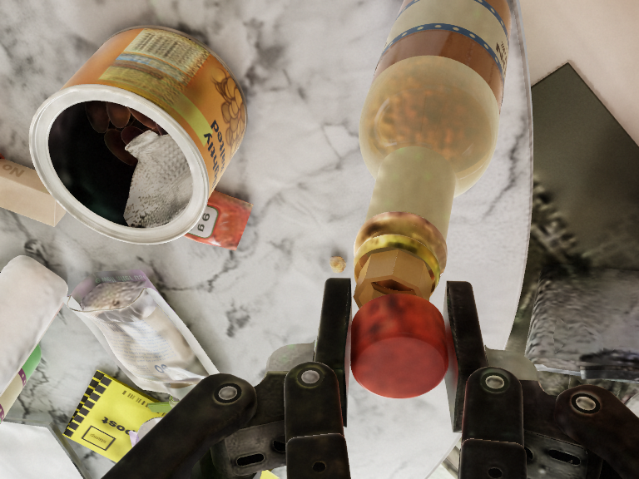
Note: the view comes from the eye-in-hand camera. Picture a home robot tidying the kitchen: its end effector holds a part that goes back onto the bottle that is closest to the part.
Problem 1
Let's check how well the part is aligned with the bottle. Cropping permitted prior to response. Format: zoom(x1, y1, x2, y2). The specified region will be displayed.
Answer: zoom(320, 240, 480, 400)
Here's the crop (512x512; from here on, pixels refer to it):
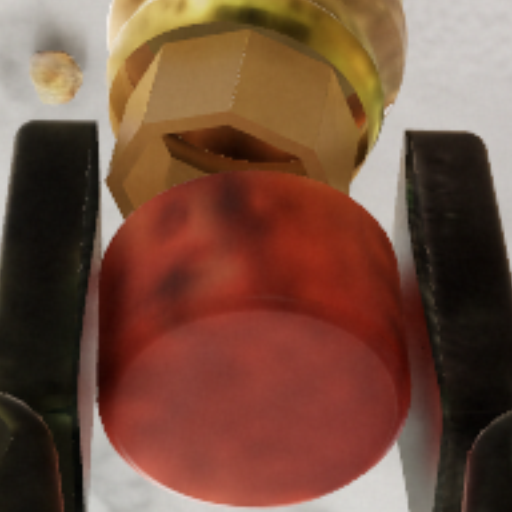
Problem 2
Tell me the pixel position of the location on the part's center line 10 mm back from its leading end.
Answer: (254, 373)
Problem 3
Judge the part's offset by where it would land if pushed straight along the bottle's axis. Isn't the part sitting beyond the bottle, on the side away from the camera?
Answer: Yes
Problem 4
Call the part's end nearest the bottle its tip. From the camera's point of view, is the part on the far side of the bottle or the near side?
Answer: The far side
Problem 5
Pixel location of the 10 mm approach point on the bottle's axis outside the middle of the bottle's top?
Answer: (202, 287)
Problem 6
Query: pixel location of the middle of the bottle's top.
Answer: (223, 199)
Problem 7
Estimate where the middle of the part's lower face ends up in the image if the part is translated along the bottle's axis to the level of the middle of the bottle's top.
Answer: (257, 240)
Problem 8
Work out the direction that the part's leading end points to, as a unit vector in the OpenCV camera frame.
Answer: [0.03, -0.62, 0.78]
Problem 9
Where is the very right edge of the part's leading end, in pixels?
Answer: (399, 296)
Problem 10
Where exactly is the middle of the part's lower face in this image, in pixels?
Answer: (248, 281)
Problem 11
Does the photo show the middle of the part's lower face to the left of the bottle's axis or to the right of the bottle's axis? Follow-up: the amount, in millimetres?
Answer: right, 3.4 mm
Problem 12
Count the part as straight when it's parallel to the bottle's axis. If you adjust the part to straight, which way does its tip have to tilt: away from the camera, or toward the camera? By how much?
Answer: Toward the camera, 3 degrees
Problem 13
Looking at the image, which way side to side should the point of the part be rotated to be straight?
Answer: Right
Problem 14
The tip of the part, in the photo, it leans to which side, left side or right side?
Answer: left
